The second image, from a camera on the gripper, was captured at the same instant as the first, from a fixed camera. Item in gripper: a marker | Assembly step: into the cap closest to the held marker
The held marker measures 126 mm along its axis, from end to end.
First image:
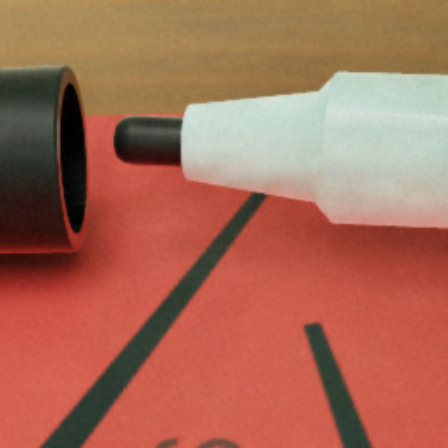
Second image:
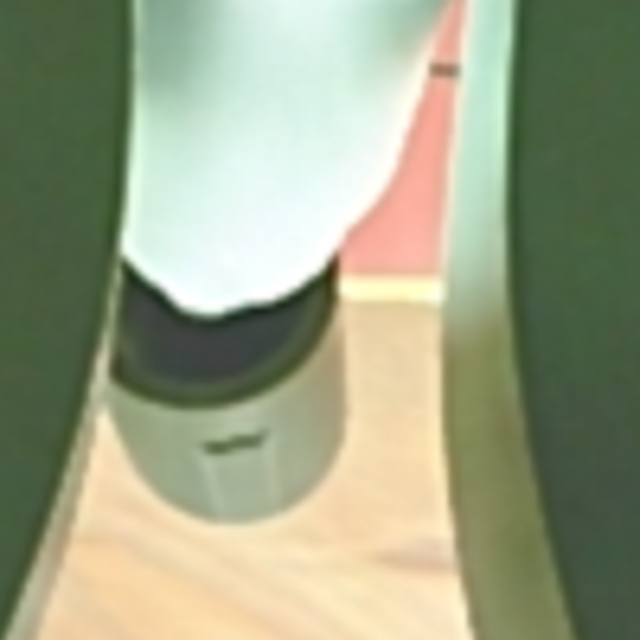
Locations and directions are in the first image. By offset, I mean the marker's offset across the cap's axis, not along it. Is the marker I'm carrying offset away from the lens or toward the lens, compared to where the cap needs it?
It's offset toward the lens.
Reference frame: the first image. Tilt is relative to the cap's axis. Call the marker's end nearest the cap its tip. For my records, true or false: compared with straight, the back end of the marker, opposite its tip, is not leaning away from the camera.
True
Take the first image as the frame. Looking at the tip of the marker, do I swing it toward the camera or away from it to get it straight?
Toward
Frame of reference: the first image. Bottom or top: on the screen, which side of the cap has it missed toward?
top
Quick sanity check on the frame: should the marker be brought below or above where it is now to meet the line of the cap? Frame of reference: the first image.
Below
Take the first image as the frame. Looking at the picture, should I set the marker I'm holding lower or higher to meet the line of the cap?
lower
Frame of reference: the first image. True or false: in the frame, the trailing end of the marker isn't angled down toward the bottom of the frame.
False
